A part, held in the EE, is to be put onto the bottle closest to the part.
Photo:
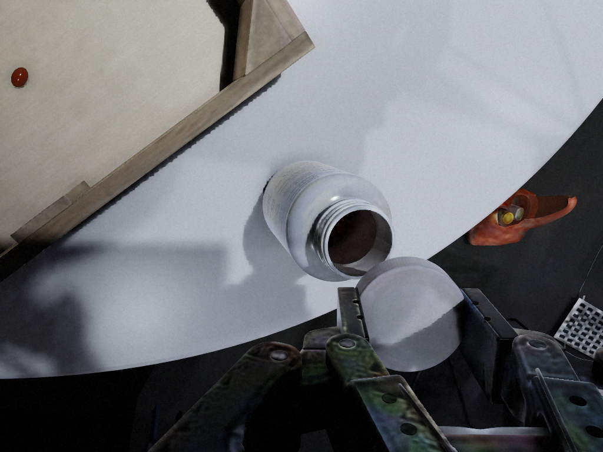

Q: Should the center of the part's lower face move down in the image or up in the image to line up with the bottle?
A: up

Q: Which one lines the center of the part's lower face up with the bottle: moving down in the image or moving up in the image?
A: up

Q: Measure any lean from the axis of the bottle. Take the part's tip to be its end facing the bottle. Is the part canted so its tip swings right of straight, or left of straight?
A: Right

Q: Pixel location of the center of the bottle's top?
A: (360, 243)

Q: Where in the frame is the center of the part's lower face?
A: (404, 308)

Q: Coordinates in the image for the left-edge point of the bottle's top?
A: (323, 246)

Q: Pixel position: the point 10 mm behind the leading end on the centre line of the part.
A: (410, 319)

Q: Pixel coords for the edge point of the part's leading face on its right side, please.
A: (458, 308)

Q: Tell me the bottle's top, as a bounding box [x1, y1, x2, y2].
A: [324, 206, 395, 279]

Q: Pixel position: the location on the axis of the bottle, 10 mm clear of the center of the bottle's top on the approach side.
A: (369, 250)

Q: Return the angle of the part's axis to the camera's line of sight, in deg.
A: 25°

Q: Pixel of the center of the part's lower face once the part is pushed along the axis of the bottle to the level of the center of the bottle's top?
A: (359, 269)
